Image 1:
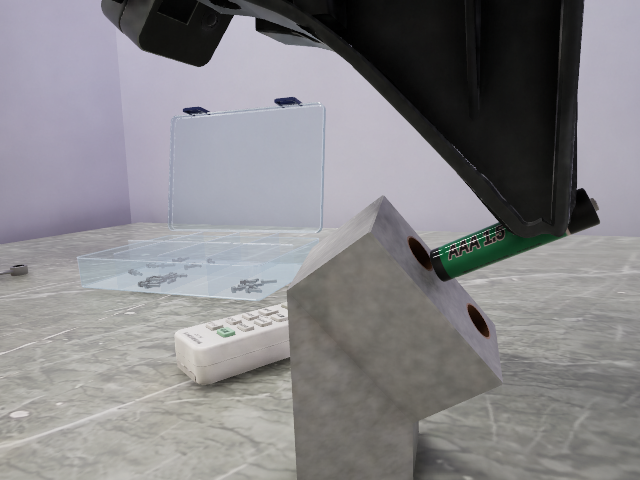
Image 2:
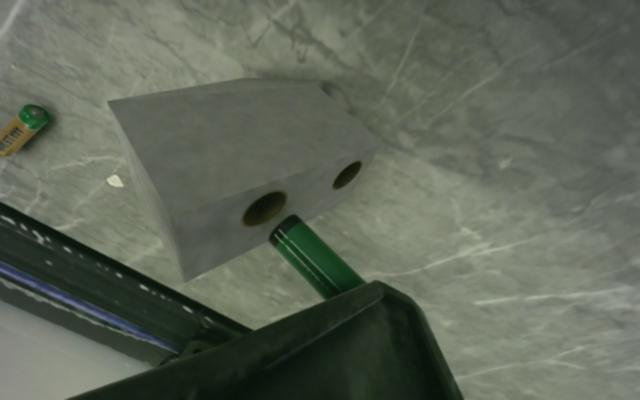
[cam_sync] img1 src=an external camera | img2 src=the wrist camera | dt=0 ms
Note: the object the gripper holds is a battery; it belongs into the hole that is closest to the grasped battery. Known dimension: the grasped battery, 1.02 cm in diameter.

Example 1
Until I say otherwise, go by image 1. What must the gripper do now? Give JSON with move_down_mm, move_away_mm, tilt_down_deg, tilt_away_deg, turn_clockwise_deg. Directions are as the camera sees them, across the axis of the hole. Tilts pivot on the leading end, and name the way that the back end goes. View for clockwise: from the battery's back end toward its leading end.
{"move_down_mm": -5.9, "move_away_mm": 4.2, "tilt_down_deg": -10, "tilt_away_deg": -2, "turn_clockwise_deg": 0}
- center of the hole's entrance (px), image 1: [420, 253]
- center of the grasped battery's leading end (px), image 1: [436, 266]
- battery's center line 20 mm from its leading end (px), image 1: [502, 240]
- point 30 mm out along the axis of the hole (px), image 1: [507, 197]
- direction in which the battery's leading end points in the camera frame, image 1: [-0.80, 0.39, 0.46]
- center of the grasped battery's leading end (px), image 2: [281, 226]
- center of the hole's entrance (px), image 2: [265, 209]
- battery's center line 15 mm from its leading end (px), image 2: [322, 268]
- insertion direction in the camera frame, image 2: [-0.61, -0.71, 0.35]
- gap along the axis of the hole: 3 mm
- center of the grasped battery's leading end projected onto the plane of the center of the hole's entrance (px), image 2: [274, 217]
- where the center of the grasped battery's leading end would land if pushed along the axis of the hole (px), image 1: [427, 271]
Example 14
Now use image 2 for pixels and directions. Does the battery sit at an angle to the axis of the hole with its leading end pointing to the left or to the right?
left
